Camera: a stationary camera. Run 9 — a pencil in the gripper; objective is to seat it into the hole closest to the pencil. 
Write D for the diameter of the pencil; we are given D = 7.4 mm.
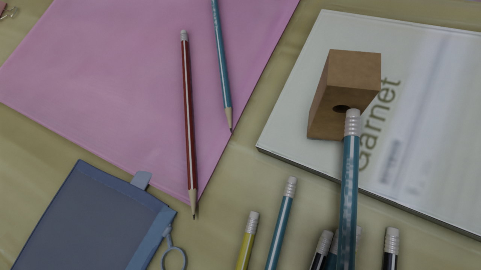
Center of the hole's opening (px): (341, 109)
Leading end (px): (353, 110)
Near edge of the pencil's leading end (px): (353, 107)
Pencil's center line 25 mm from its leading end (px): (351, 156)
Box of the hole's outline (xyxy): [332, 105, 350, 112]
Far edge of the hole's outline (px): (341, 113)
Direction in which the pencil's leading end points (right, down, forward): [0.19, -0.93, 0.33]
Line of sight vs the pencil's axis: 63.0°
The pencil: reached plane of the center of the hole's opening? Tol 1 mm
Yes
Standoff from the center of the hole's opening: 0.5 mm
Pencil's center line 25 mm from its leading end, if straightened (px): (351, 156)
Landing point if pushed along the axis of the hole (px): (353, 109)
